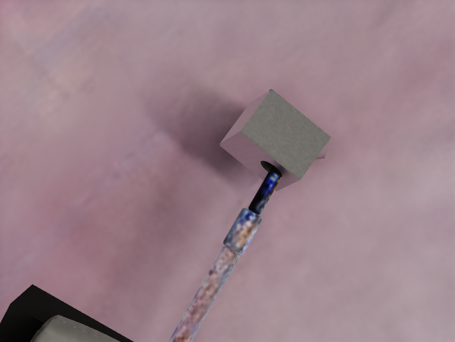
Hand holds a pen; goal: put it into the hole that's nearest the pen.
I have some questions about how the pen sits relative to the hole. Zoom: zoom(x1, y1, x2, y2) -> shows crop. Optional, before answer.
zoom(230, 130, 340, 240)
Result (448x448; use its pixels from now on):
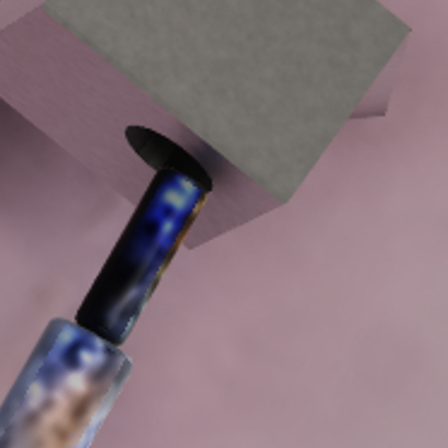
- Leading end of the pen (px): [186, 176]
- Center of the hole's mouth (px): [168, 159]
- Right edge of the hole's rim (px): [211, 190]
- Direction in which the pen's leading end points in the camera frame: [0.50, -0.86, 0.07]
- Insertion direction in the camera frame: [0.56, -0.77, 0.31]
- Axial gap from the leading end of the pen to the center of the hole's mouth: 0.11 cm
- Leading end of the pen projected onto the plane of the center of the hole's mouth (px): [192, 168]
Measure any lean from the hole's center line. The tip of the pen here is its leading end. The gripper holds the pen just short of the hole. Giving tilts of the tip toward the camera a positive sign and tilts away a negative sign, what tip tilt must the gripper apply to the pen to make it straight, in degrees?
-14°
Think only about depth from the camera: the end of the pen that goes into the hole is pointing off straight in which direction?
Toward the camera
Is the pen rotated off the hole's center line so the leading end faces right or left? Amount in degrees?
6° left
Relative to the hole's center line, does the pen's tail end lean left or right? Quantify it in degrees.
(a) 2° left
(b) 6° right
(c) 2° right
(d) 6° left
b
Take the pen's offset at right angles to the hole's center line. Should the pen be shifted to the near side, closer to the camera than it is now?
No
